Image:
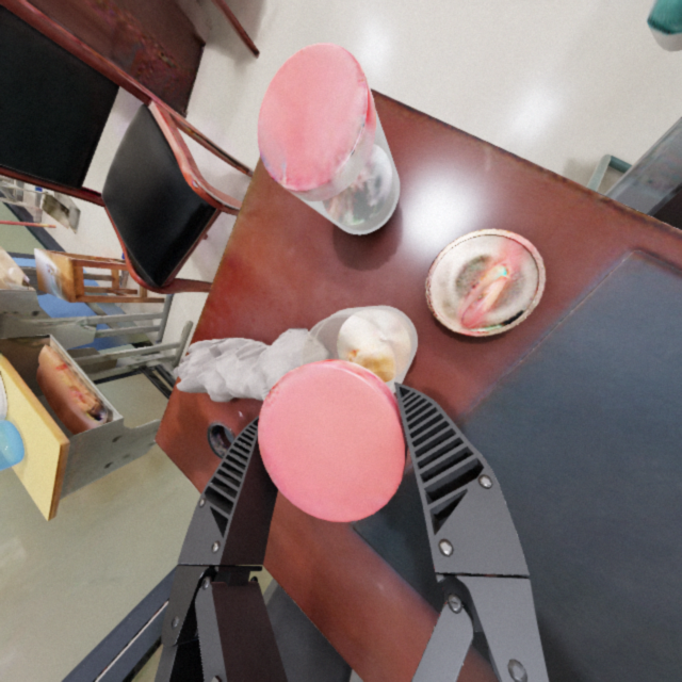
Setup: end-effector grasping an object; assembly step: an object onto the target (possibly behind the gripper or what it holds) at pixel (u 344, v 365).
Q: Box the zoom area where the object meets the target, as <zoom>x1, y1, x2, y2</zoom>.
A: <zoom>180, 210, 500, 530</zoom>
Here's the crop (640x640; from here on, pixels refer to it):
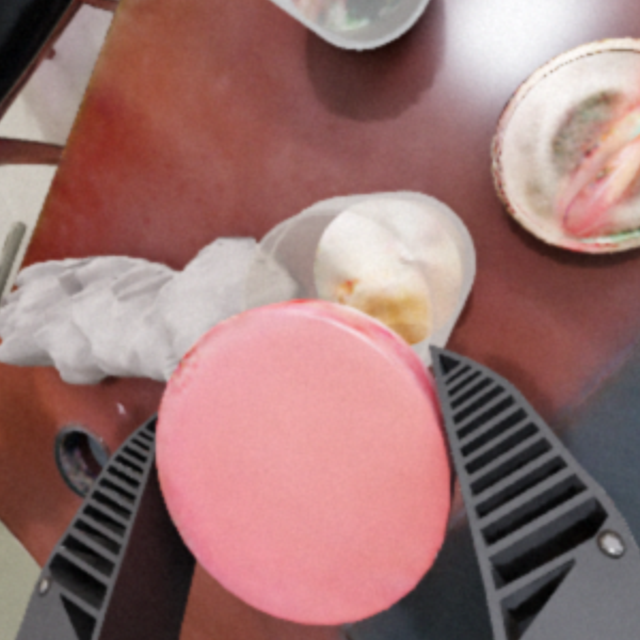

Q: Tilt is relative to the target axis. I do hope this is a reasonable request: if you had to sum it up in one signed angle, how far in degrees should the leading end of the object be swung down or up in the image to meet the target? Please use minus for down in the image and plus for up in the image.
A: +8°

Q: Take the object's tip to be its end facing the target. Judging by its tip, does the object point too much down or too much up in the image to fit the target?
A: down

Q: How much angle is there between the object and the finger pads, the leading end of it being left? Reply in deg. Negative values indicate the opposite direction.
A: 0

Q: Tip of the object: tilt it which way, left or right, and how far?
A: 4° to the right

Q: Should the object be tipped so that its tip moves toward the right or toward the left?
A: Its tip should move toward the right.

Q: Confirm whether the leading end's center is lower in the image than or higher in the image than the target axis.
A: lower

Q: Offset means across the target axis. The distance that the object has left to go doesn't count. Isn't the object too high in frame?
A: No

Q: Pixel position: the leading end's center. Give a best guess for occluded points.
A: (310, 440)

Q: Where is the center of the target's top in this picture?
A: (329, 312)

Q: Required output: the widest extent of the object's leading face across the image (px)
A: 293 px

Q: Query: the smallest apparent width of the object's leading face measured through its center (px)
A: 255 px

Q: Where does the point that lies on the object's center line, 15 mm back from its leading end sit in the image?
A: (287, 464)

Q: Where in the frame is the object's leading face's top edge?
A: (316, 299)

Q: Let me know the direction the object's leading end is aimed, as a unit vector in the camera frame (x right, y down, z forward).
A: [0.32, -0.02, 0.95]

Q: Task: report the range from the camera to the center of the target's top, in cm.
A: 15.1 cm

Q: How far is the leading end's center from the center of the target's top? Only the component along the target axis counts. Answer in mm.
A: 31.6 mm

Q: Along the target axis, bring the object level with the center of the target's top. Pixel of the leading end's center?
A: (350, 390)
